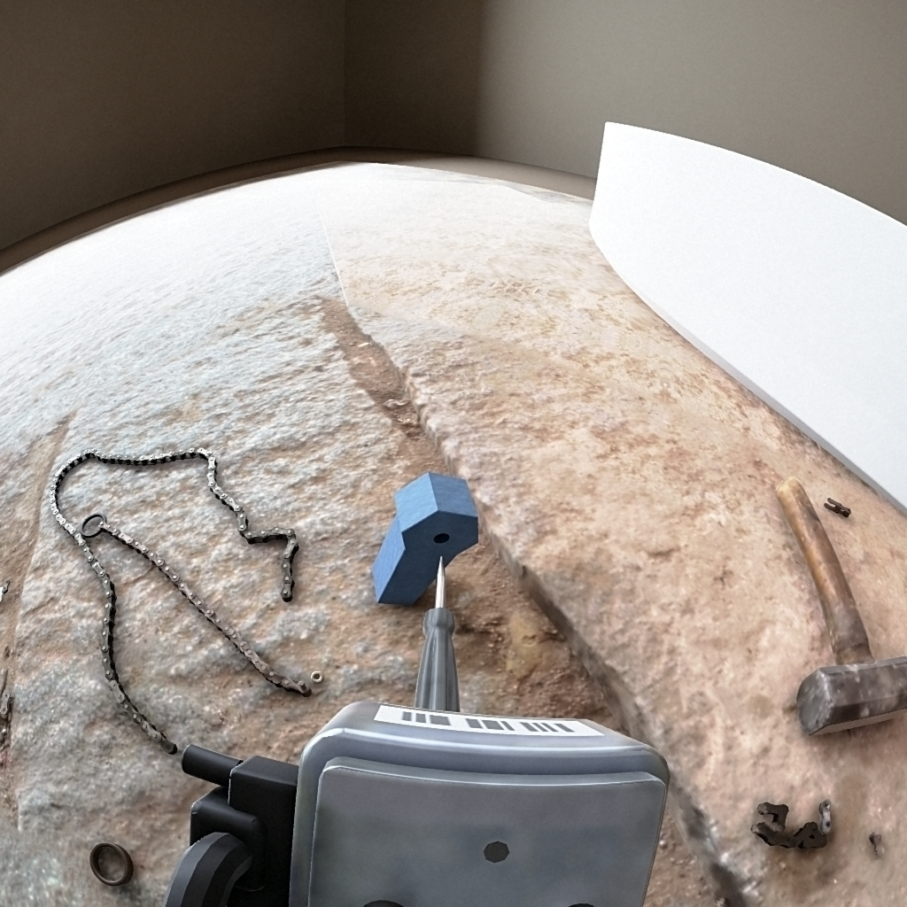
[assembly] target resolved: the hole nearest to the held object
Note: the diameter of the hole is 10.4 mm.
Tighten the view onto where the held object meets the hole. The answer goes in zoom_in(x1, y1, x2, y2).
zoom_in(390, 510, 490, 610)
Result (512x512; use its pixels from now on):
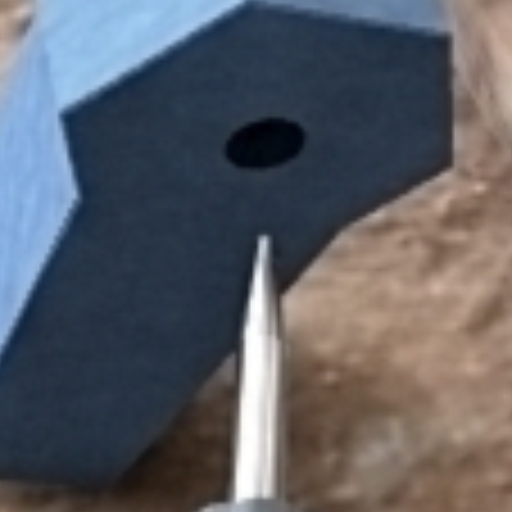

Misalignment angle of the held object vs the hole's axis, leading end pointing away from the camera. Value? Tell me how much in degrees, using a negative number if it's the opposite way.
20

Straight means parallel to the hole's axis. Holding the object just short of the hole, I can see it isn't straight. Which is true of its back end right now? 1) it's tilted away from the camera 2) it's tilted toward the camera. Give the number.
2

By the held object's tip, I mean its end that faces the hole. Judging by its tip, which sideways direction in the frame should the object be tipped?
Left

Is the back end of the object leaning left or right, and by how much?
Left, 9°
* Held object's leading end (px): (265, 243)
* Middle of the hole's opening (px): (265, 144)
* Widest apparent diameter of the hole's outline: 82 px
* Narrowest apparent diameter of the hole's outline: 48 px
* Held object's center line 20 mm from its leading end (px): (262, 349)
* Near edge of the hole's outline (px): (259, 120)
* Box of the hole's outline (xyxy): [224, 118, 305, 169]
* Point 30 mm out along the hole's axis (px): (317, 344)
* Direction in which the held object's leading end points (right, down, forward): [0.00, -0.42, 0.91]

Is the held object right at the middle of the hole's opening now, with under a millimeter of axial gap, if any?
No
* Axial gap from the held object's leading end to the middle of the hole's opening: 13.6 mm
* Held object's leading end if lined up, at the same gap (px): (288, 232)
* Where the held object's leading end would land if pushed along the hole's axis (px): (243, 155)
